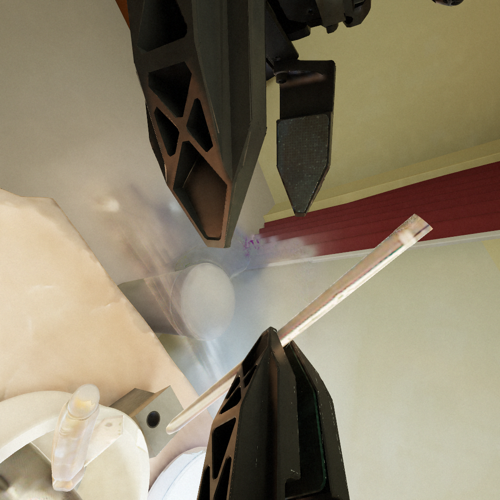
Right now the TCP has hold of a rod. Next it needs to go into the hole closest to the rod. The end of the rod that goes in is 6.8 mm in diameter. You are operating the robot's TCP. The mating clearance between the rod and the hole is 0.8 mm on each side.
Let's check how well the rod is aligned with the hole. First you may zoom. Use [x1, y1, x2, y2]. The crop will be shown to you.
[100, 370, 210, 480]
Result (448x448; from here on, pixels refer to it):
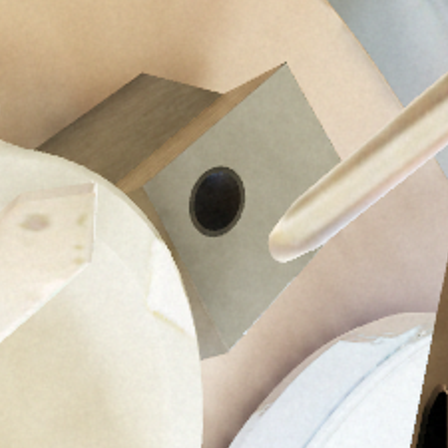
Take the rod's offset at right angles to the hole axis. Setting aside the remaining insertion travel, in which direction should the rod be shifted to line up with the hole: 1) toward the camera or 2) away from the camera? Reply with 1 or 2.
2
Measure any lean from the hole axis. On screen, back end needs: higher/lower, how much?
Lower, 10.5°
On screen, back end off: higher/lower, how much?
Higher, 10.5°
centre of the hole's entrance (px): (217, 201)
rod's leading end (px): (283, 242)
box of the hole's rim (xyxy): [193, 171, 240, 230]
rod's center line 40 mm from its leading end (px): (429, 123)
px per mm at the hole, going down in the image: 6.7
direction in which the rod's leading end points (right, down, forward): [-0.61, 0.68, 0.40]
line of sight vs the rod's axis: 31.0°
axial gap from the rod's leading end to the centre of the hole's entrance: 31.9 mm
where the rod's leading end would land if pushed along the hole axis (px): (178, 280)
